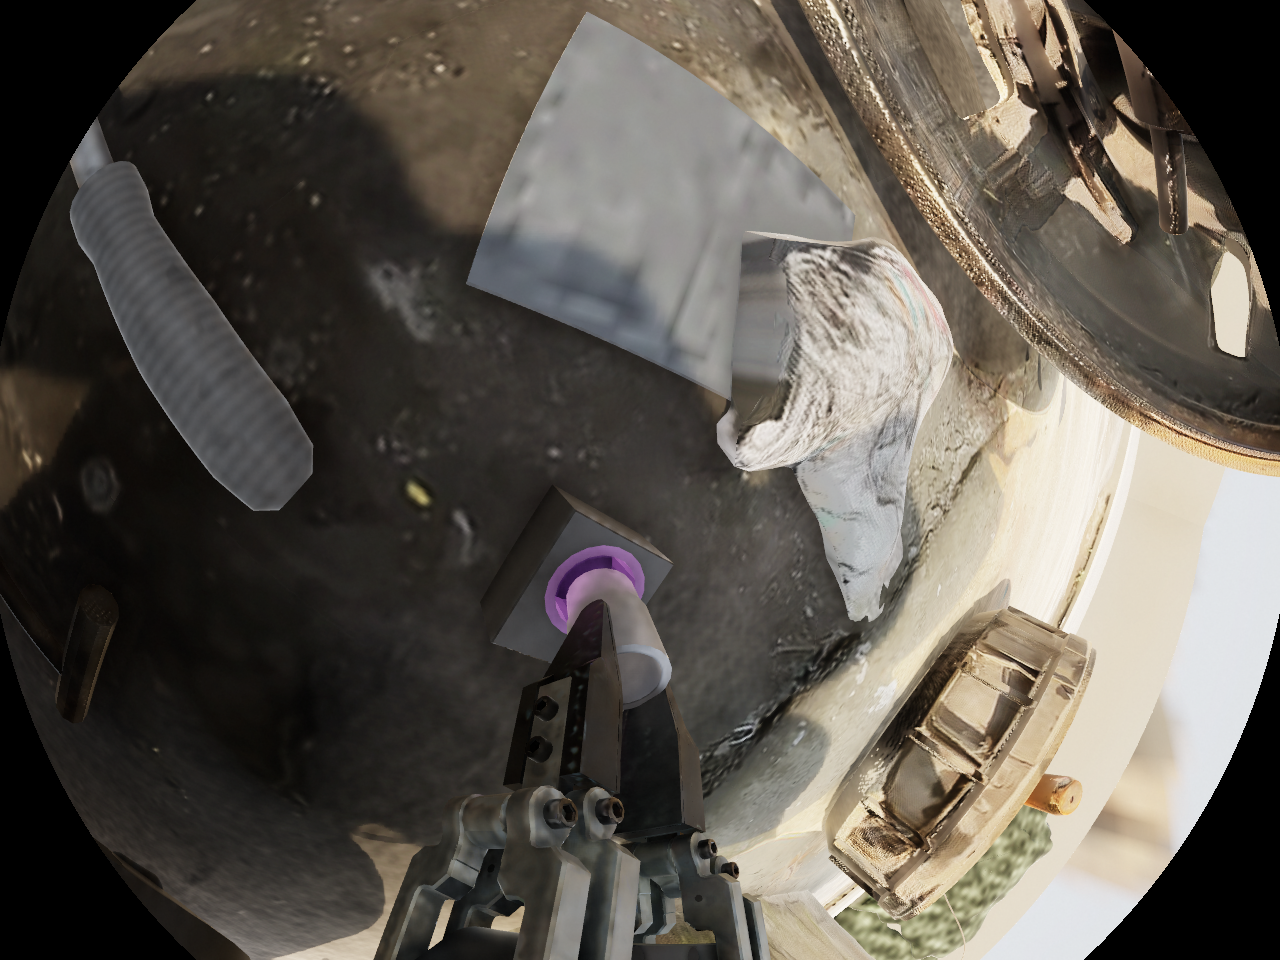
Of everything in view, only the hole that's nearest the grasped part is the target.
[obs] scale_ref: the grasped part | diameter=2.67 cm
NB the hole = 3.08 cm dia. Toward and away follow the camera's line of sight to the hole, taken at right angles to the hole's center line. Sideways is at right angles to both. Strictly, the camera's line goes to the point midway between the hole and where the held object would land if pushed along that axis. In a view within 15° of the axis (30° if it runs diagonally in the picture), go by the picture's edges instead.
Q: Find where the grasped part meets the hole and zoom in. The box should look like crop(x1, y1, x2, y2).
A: crop(460, 460, 700, 700)
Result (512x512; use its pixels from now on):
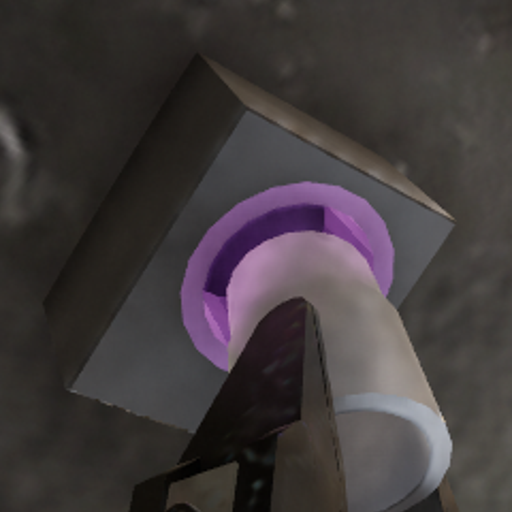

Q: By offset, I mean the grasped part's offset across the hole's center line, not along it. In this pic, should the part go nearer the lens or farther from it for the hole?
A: Farther

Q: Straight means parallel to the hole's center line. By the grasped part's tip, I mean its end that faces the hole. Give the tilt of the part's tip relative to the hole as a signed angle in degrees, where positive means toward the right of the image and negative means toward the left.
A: +12.2°

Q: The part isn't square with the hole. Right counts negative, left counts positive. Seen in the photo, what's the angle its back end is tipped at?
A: 12.2°
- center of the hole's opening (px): (291, 286)
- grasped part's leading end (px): (300, 292)
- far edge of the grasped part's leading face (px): (333, 339)
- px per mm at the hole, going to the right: 5.9
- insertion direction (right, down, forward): [-0.43, -0.28, 0.86]
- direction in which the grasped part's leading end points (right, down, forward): [-0.24, -0.36, 0.90]
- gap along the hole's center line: 6.9 mm
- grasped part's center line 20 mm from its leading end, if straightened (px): (349, 359)
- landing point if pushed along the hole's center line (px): (285, 272)
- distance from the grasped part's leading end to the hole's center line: 3.0 mm
